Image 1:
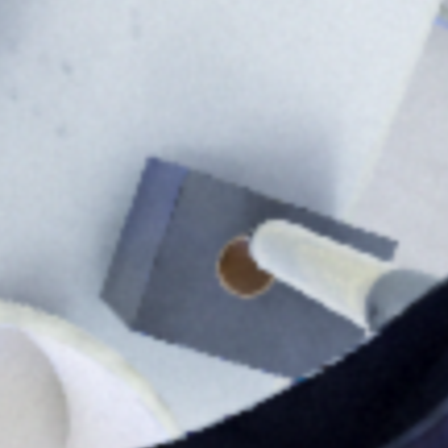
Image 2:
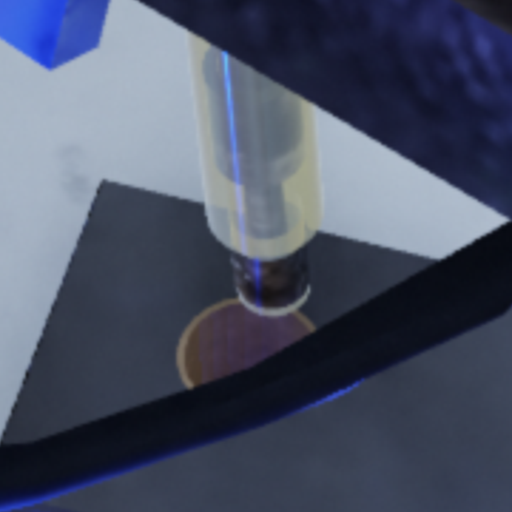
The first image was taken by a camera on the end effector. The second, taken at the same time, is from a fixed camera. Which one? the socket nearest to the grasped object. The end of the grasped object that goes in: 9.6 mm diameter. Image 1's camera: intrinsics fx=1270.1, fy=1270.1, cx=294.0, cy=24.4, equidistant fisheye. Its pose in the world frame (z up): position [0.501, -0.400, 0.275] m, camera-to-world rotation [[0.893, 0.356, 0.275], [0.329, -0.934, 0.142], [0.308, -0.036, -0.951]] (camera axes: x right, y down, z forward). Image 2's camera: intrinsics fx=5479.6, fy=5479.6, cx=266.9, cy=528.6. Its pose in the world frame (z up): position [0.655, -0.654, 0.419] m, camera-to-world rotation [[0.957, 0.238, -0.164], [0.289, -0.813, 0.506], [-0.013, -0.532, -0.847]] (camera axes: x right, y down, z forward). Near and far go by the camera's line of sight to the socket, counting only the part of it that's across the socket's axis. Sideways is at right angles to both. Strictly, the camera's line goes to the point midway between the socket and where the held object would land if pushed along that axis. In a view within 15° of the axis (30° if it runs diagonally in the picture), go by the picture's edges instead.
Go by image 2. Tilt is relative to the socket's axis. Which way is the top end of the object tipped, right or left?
It's tipped left.
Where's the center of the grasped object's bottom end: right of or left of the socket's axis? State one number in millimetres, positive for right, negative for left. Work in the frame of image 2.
2.1
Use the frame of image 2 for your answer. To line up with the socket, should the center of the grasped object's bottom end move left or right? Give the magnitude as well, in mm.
left, 2.1 mm
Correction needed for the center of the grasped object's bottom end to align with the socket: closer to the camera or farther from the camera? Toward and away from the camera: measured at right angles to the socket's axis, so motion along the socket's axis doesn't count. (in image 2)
closer
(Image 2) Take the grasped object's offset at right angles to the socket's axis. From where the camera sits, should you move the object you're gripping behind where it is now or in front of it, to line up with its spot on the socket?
In front
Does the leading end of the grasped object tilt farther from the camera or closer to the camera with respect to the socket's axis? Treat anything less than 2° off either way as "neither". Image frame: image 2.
neither
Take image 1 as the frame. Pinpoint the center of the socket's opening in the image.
(247, 266)
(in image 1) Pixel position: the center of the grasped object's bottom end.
(261, 238)
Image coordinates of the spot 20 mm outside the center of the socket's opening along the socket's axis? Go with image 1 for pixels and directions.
(278, 282)
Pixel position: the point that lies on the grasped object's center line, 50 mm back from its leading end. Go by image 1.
(339, 277)
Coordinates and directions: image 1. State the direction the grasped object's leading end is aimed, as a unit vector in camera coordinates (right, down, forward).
[-0.26, 0.04, 0.96]
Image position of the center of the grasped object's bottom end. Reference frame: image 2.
(273, 286)
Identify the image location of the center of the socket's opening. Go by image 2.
(250, 356)
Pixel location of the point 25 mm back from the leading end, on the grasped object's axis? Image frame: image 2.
(255, 107)
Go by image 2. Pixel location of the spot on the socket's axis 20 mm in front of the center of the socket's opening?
(246, 217)
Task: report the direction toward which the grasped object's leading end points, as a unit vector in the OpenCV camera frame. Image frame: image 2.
[0.06, 0.53, 0.84]
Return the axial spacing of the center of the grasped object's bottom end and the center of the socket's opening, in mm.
2.0 mm
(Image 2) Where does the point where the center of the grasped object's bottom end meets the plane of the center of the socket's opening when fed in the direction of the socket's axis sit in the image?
(274, 300)
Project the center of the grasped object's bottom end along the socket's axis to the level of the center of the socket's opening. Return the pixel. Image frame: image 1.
(258, 237)
